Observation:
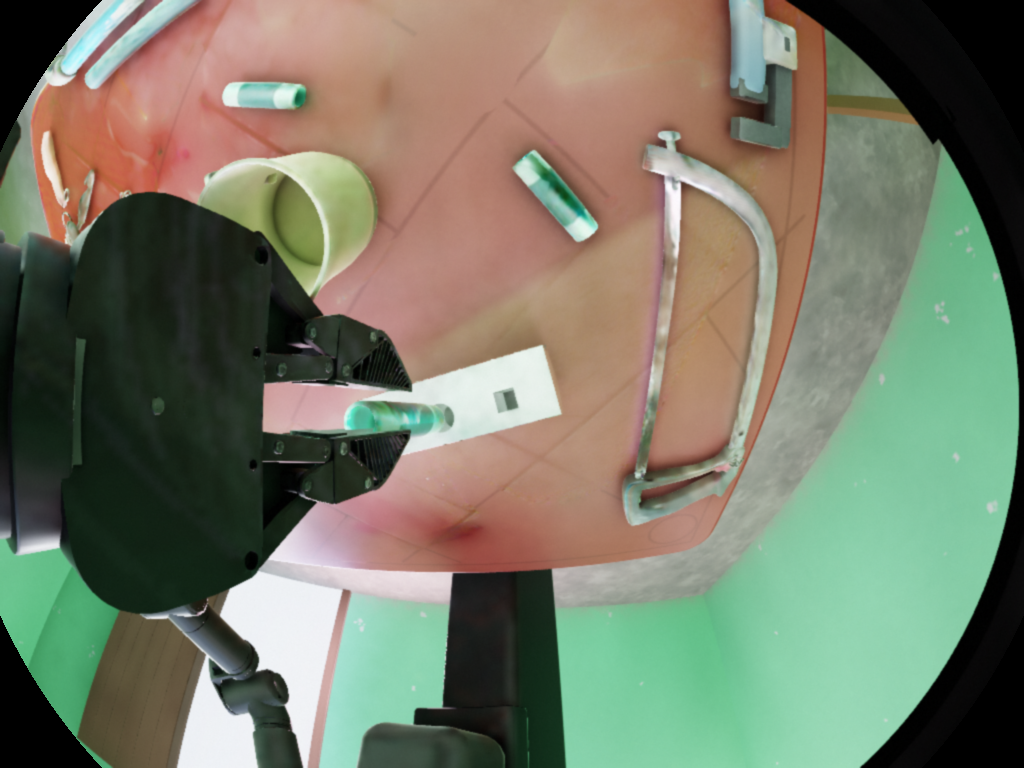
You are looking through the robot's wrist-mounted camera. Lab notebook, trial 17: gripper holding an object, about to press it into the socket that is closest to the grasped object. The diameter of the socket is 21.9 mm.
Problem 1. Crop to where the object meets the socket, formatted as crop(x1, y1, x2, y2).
crop(390, 340, 510, 460)
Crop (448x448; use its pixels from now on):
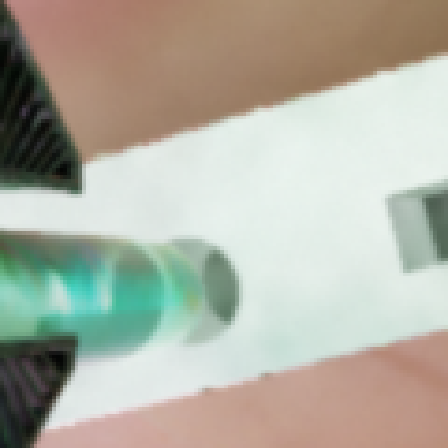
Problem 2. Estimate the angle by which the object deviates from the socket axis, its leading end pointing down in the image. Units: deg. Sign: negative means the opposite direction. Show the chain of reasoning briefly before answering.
Leading end at (154, 297)
50 mm back along its center line: (36, 302)
If it were straight, that would be at (34, 317)
The difference has a component of 15.0 px up in the image
At about 6.71 px/mm, that's 15.0 / 6.71 = 2.2 mm
Its back end leans asin(2.2 / 50) = 3° that way, so its leading end points down in the image
Final answer: +3
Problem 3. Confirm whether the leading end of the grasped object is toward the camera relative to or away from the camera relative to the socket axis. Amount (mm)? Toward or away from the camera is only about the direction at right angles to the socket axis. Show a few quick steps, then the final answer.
Leading end at (154, 297), socket at (188, 291)
Gap along the axis ≈ 28.8 mm
Pushed straight in, it lands at (206, 288)
Its miss has a component of 18.0 px toward the camera
Scale that way ≈ 4.65 px/mm
Offset = 18.0 / 4.65 = 3.9 mm
Final answer: toward, 3.9 mm
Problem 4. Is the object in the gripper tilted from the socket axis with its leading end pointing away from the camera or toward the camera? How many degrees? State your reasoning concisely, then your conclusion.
Leading end at (154, 297)
50 mm back along its center line: (36, 302)
If it were straight, that would be at (34, 317)
The difference has a component of 4.3 px toward the camera
At about 5.92 px/mm, that's 4.3 / 5.92 = 0.7 mm
Its back end leans asin(0.7 / 50) = 1° that way, so its leading end points away from the camera
Final answer: away, 1°
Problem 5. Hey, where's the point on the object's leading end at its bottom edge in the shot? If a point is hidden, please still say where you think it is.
(163, 350)
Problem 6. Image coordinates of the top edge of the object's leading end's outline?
(145, 243)
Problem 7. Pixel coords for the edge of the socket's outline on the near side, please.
(239, 282)
